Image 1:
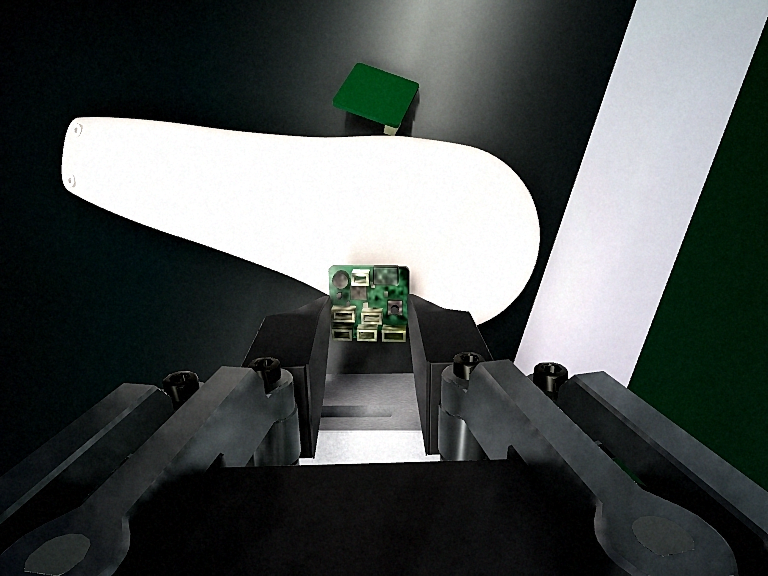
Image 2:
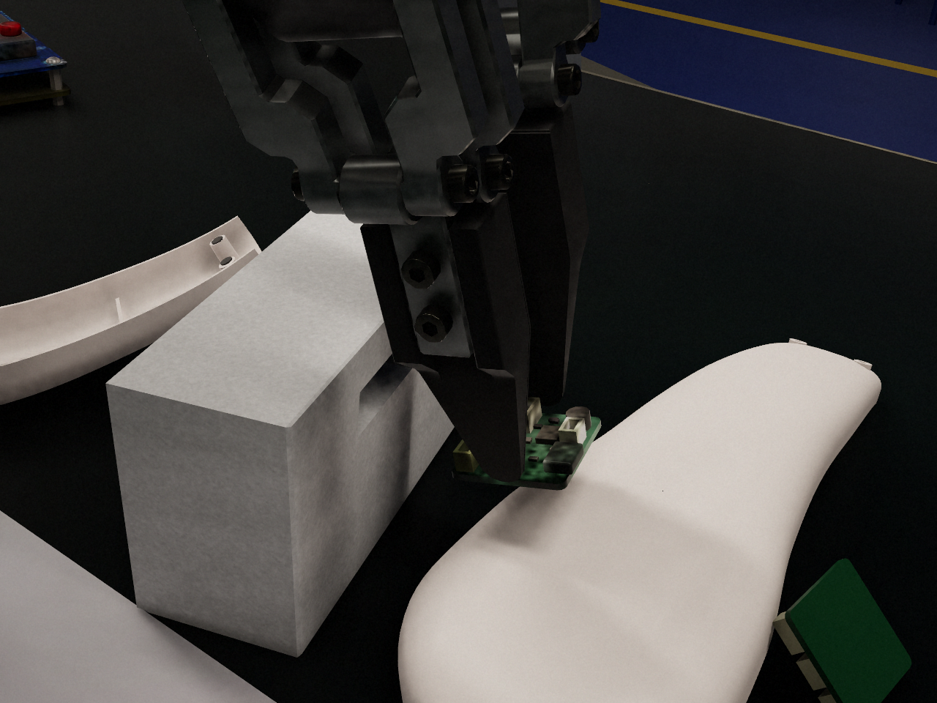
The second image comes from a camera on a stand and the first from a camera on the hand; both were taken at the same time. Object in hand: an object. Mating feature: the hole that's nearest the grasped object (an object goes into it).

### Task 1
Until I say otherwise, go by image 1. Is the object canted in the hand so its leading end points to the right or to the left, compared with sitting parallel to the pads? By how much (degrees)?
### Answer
0°
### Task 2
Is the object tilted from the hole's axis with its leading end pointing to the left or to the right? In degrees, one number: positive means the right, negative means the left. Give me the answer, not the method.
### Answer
-1
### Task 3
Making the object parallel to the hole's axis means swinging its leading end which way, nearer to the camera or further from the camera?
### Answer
nearer
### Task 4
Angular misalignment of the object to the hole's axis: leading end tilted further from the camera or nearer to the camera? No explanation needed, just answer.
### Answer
further
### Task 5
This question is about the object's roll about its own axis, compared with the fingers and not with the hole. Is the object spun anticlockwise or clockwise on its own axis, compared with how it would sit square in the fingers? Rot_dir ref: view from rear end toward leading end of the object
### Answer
clockwise
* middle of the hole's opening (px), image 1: [349, 411]
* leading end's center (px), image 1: [369, 340]
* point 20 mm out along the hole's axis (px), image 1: [346, 347]
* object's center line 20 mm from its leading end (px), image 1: [368, 277]
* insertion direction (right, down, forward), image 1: [0.04, 0.99, 0.13]
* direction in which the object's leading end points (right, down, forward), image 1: [0.01, 0.94, 0.33]
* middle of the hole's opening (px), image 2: [386, 381]
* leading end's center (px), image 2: [472, 434]
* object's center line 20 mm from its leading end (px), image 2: [568, 442]
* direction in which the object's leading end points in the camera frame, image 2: [-0.91, -0.05, 0.41]
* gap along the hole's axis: 21.4 mm
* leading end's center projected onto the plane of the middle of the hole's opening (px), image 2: [372, 410]
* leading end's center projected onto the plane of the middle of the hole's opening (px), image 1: [372, 407]
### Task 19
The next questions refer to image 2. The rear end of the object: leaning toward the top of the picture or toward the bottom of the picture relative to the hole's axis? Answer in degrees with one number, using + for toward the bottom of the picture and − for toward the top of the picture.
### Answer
-8
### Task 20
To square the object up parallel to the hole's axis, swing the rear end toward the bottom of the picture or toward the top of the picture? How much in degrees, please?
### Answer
down, 8°
